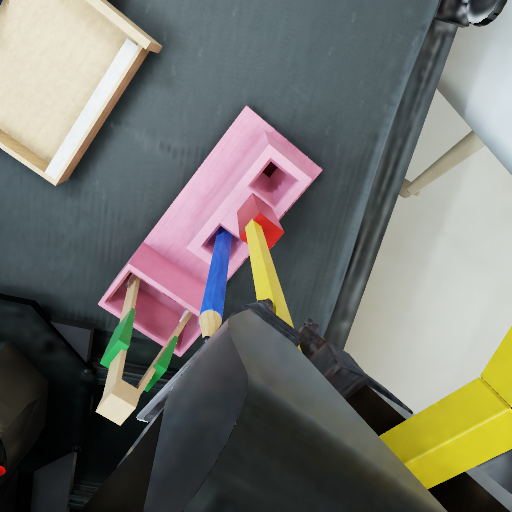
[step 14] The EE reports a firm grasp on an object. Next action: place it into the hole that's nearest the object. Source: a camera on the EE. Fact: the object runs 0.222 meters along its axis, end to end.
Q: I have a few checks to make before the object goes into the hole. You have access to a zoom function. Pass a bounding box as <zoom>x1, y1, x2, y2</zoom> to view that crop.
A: <zoom>200, 140, 330, 270</zoom>
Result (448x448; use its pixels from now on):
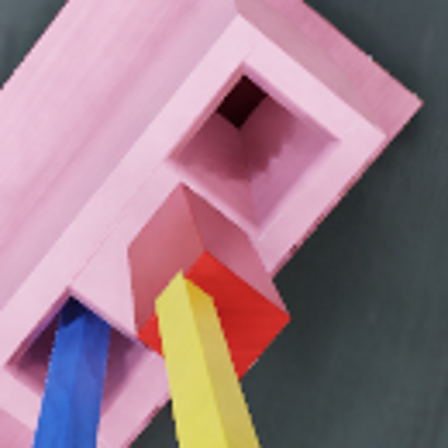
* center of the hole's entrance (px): [251, 151]
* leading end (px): [187, 240]
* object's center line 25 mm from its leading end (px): [196, 271]
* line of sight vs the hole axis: 12.5 deg
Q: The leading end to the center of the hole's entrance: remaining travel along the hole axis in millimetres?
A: Unclear when looking along the axis: about 10 to 38 mm. A side view would settle it.
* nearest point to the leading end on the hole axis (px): [255, 168]
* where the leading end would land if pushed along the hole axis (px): [186, 221]
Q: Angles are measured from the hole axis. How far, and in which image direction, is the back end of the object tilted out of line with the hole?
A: 2.8° to the right
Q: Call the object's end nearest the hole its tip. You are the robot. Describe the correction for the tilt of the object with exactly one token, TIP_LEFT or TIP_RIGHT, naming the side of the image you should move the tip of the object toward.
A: TIP_RIGHT
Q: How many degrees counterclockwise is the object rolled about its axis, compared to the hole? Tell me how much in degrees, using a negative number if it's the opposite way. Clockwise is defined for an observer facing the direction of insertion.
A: 0.0
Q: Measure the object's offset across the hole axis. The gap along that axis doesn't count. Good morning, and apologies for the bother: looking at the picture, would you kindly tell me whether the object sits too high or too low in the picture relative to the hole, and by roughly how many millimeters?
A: Too low, by 12.6 mm
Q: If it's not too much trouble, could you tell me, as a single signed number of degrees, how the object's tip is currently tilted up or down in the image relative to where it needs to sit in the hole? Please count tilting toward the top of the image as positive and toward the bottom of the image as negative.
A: -4.4°
